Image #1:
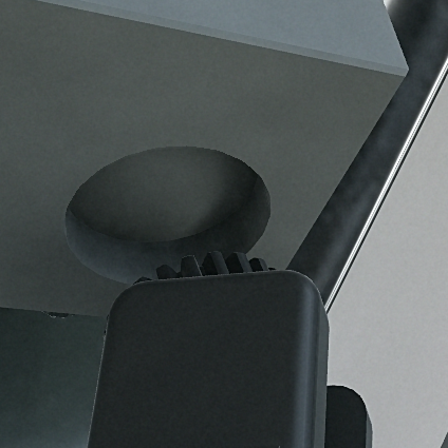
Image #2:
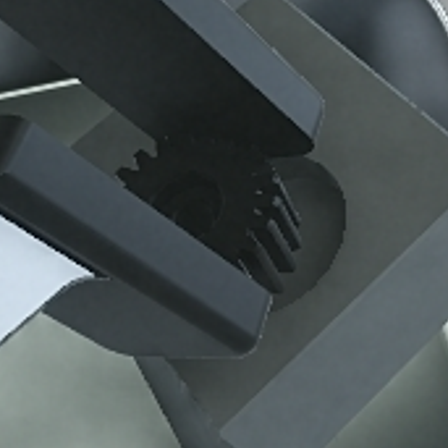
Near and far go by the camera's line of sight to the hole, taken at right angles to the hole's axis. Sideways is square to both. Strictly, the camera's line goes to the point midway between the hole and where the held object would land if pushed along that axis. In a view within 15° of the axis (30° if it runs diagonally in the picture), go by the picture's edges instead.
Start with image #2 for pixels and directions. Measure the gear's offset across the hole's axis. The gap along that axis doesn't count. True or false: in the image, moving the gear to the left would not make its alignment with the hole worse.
False

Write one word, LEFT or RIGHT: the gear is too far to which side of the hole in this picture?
LEFT

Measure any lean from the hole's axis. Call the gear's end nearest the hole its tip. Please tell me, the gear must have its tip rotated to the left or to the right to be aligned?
To the right.

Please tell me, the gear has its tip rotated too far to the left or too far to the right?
Too far to the left.

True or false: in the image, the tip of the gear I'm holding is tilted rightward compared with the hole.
False

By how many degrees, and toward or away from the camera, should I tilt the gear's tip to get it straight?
6 degrees, toward the camera.

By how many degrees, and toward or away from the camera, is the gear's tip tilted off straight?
6 degrees, away from the camera.

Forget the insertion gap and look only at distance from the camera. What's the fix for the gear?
Move it away from the camera.

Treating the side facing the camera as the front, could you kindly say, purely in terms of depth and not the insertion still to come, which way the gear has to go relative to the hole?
Toward the back

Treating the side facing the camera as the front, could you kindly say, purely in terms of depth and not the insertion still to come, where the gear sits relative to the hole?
In front of it
